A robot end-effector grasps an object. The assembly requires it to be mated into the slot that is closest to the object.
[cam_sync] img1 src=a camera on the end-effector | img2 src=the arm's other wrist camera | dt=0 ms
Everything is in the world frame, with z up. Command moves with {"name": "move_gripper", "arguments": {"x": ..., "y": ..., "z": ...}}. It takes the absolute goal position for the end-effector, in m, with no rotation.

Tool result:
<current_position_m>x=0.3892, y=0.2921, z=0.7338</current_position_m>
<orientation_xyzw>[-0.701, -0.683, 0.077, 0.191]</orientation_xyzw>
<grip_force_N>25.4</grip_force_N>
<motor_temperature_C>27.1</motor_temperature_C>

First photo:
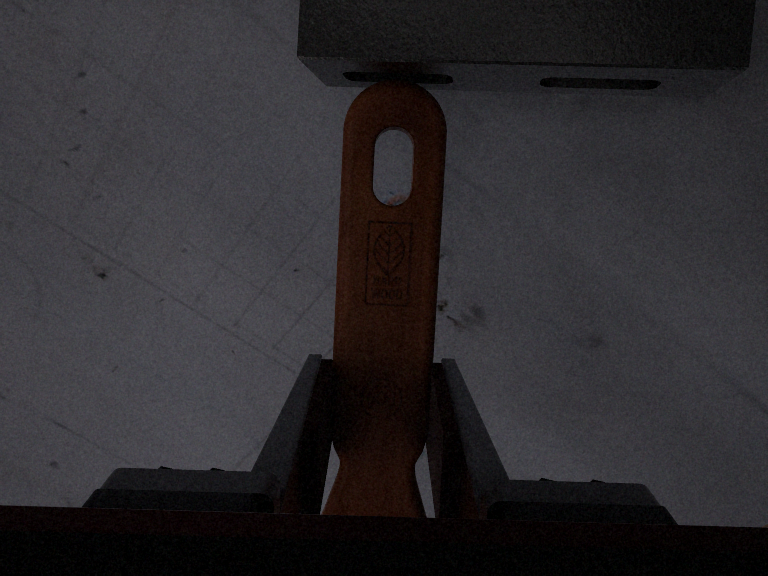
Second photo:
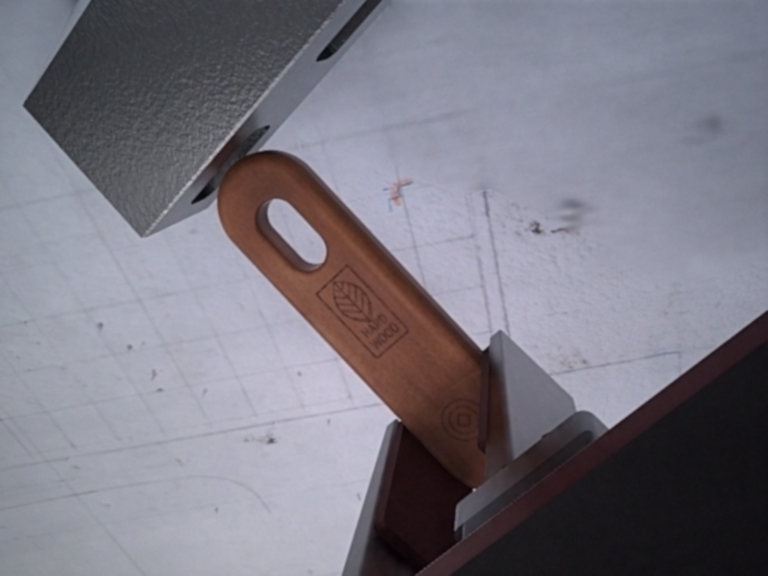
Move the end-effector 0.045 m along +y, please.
{"name": "move_gripper", "arguments": {"x": 0.3892, "y": 0.3371, "z": 0.7338}}
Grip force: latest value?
25.4 N
